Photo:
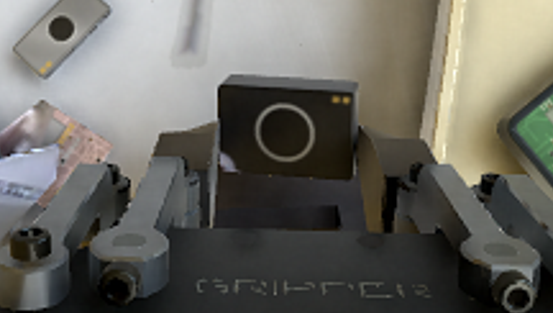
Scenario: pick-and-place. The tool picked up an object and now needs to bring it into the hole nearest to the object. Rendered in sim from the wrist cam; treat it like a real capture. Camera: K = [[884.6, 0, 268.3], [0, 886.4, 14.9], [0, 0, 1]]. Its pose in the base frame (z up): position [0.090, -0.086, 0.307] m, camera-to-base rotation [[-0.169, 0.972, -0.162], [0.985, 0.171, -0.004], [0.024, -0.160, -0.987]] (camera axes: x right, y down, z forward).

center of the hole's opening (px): (270, 218)
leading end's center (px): (288, 169)
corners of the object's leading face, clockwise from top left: (228, 157), (358, 167), (353, 182), (217, 171)
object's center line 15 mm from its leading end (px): (288, 115)
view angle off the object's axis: 69°
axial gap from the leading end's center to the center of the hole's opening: 11 mm
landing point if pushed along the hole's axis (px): (289, 206)
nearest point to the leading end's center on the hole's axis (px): (269, 180)

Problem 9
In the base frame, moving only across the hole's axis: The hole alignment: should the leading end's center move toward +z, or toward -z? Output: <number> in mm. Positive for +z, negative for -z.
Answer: 6

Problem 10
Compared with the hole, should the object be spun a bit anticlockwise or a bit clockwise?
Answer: anticlockwise

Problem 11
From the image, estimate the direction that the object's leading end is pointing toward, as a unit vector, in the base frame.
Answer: [0.92, 0.17, -0.35]

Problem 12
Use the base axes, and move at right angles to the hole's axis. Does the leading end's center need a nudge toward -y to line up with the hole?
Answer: yes

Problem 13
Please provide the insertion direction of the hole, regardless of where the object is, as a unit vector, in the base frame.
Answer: [0.89, 0.19, -0.42]

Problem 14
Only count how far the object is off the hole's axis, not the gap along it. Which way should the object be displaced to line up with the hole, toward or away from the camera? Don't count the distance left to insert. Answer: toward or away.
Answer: toward

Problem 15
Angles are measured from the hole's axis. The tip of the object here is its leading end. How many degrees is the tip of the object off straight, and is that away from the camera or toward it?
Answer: 4°, toward the camera

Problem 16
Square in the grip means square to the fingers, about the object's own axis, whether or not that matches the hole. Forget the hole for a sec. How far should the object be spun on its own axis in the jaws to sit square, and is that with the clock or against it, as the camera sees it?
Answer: 13 degrees against the clock

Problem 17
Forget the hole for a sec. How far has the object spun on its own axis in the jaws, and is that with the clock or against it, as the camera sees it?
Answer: 13 degrees with the clock
